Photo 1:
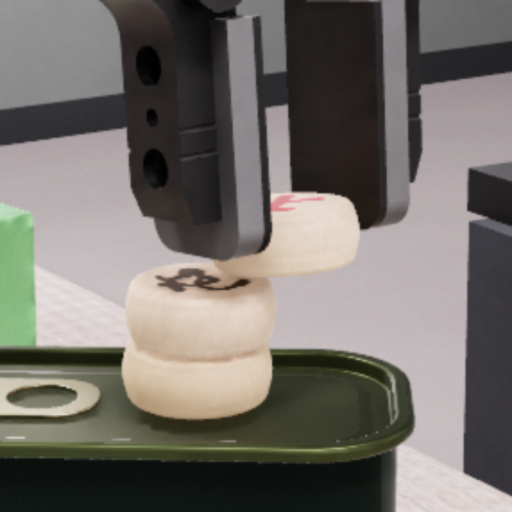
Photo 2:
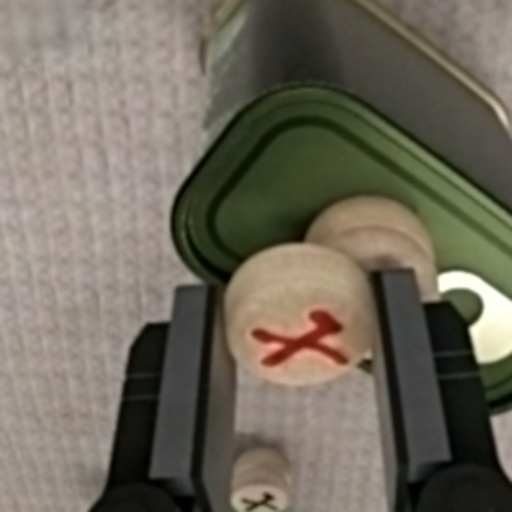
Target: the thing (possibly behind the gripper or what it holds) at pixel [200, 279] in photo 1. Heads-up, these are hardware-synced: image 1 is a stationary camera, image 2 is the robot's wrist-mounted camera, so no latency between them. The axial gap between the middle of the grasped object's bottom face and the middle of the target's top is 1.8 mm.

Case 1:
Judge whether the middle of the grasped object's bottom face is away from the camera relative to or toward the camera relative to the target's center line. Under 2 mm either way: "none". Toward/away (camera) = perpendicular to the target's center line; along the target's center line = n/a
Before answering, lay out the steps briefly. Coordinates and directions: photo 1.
Photo 1: leading end at [284, 263], target at [200, 279]
Photo 2: leading end at [298, 294], target at [373, 312]
Let g be the gap along the axis, d the offset away from photo 1's camera, and s the offset to the right in photo 1
s ≈ 13.8 mm
In photo 1 it looks 2.4 mm out along the axis: 0.96 g + 0.28 d - 0.01 s = 2.4
In photo 2 it looks -11.7 mm across the axis (right is positive): -0.71 d - 0.71 s = -11.7
Solving: g = 1.9 mm, d = 2.7 mm
So: away
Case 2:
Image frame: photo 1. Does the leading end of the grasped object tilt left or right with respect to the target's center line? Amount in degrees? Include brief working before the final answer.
Leading end at [284, 263]
10 mm back along its center line: [281, 204]
If it were straight, that would be at [283, 204]
The difference has a component of 2.8 px left
At about 6.16 px/mm, that's 2.8 / 6.16 = 0.5 mm
Its rear end leans asin(0.5 / 10) = 3° that way, so its leading end points right
So: right, 3°
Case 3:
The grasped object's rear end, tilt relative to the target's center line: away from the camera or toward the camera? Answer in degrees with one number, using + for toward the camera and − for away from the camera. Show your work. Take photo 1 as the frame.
Leading end at [284, 263]
10 mm back along its center line: [281, 204]
If it were straight, that would be at [283, 204]
The difference has a component of 1.1 px away from the camera
At about 1.48 px/mm, that's 1.1 / 1.48 = 0.7 mm
Its rear end leans asin(0.7 / 10) = 4° that way, so its leading end points toward the camera
So: -4
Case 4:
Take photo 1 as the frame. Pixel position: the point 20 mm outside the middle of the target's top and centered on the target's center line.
[198, 160]
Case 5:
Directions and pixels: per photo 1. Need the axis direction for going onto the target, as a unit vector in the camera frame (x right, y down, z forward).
[0.03, 0.96, 0.27]
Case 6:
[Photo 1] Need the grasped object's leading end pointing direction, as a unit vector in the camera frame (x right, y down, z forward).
[0.07, 0.98, 0.19]
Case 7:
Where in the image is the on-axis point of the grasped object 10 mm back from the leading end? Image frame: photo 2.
[300, 339]
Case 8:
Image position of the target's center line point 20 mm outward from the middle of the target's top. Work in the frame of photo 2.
[385, 397]
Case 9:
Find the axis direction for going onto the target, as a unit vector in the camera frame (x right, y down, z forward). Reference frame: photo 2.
[0.04, -0.69, 0.72]
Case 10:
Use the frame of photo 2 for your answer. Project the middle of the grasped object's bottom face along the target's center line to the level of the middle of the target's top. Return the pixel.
[298, 288]
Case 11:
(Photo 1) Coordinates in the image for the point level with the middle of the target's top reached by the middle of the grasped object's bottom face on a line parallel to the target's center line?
[284, 274]
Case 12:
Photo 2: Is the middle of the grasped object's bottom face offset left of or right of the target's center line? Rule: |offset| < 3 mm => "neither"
left
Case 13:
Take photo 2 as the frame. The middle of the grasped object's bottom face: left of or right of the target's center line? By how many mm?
left, 12.2 mm
